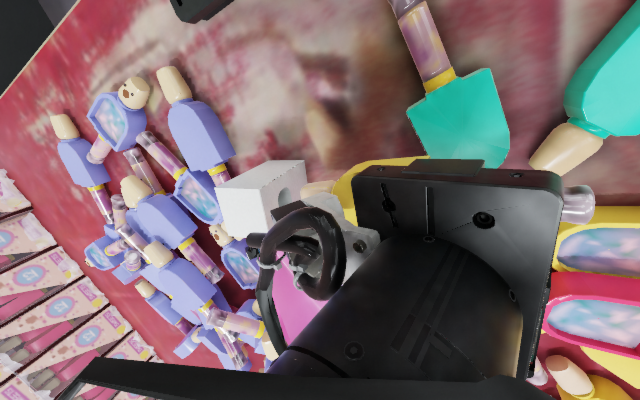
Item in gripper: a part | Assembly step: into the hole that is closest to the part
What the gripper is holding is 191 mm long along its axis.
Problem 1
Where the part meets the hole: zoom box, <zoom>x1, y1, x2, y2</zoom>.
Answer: <zoom>260, 140, 380, 260</zoom>
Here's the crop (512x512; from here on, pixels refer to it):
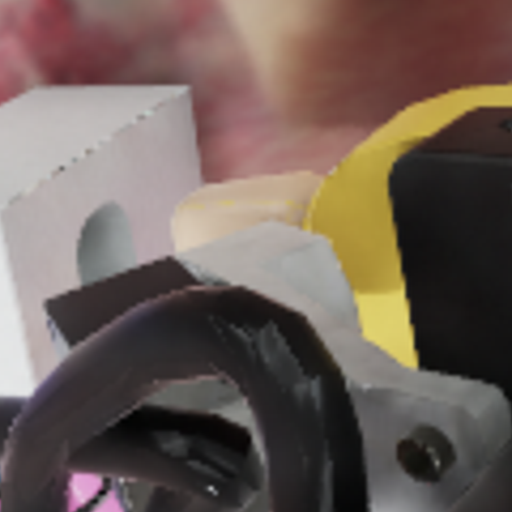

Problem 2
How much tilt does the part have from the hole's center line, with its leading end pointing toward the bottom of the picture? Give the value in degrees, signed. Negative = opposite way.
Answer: 0

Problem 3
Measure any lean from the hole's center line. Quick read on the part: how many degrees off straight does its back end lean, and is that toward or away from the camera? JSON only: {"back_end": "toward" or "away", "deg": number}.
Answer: {"back_end": "toward", "deg": 12}

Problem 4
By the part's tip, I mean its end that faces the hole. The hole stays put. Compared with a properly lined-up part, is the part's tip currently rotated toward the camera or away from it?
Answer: The tip is rotated 12° away from the camera.

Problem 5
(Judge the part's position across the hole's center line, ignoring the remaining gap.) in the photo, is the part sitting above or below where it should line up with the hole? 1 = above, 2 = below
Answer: 1

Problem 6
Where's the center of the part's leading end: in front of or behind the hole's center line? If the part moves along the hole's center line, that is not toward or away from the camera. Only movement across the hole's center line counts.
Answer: behind

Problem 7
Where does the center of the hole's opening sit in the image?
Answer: [108, 266]

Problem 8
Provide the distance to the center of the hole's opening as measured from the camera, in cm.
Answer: 24.0 cm

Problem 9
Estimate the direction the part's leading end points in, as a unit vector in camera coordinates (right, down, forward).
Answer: [-0.83, -0.04, 0.56]

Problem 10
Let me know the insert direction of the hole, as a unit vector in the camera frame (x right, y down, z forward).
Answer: [-0.93, -0.05, 0.37]

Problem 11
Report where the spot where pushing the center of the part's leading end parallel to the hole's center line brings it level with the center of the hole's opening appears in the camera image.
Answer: [125, 231]
